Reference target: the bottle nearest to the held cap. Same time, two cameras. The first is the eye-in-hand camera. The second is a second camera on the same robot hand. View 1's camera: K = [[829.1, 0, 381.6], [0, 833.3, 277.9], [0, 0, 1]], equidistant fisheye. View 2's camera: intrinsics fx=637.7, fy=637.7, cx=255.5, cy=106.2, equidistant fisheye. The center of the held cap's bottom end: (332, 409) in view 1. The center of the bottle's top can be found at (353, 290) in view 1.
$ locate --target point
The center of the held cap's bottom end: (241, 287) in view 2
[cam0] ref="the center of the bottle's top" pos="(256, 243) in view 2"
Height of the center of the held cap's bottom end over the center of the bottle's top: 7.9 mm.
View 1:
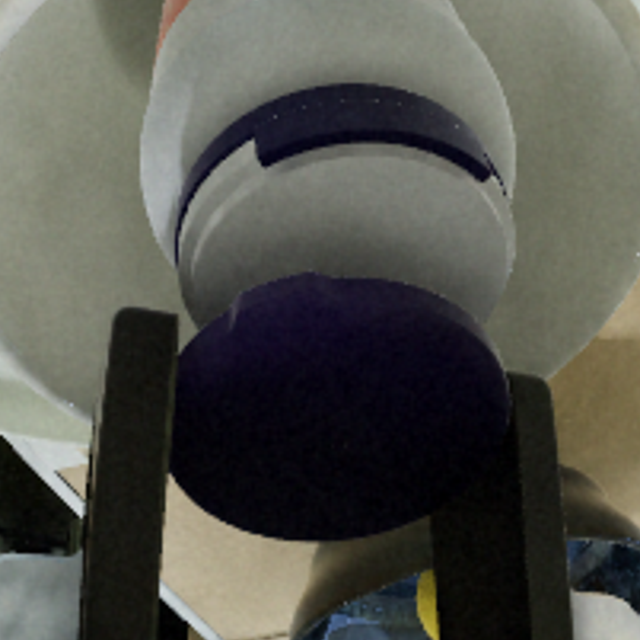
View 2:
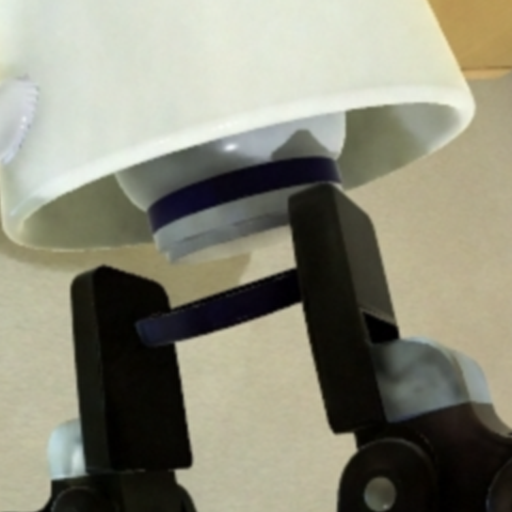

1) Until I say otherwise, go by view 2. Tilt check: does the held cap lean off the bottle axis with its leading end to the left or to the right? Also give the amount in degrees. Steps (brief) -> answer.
Leading end at (241, 287)
10 mm back along its center line: (259, 339)
If it were straight, that would be at (256, 341)
The difference has a component of 3.5 px to the right
At about 5.64 px/mm, that's 3.5 / 5.64 = 0.6 mm
Its rear end leans asin(0.6 / 10) = 3° that way, so its leading end points to the left
Answer: left, 3°

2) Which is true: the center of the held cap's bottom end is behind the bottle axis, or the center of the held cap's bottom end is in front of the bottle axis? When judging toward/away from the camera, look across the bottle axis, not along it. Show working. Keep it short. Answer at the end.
View 2: leading end at (241, 287), bottle at (256, 243)
View 1: leading end at (332, 409), bottle at (353, 290)
Let g be the gap along the axis, d the offset away from view 2's camera, and s the offset to the right in view 2
s ≈ -5.0 mm
In view 2 it looks 7.0 mm out along the axis: 1.0 g + 0.09 d = 7.0
In view 1 it looks -4.8 mm across the axis (right is positive): 0.8 d - 0.6 s = -4.8
Solving: g = 7.9 mm, d = -9.8 mm
Answer: in front

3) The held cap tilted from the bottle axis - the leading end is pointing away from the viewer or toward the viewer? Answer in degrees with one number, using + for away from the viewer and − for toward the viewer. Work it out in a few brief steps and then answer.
If it were straight, the held cap would be seen about 88° from end-on
It's seen about 92° from end-on
Its rear end leans 92 - 88 = 4° away from the viewer, so its leading end points toward the viewer
Answer: -4

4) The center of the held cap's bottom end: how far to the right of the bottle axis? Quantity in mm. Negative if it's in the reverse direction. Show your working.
Leading end at (241, 287), bottle at (256, 243)
Gap along the axis ≈ 7.9 mm
Pushed straight on, it lands at (229, 245)
Its miss has a component of 26.6 px to the left
Scale that way ≈ 5.34 px/mm
Offset = 26.6 / 5.34 = 5.0 mm
Answer: -5.0
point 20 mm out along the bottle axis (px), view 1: (382, 438)
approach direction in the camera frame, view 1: [-0.16, -0.67, 0.72]
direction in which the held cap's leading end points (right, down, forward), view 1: [-0.16, -0.61, 0.78]
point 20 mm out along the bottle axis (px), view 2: (284, 341)
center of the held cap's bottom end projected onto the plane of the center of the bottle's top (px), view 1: (324, 356)
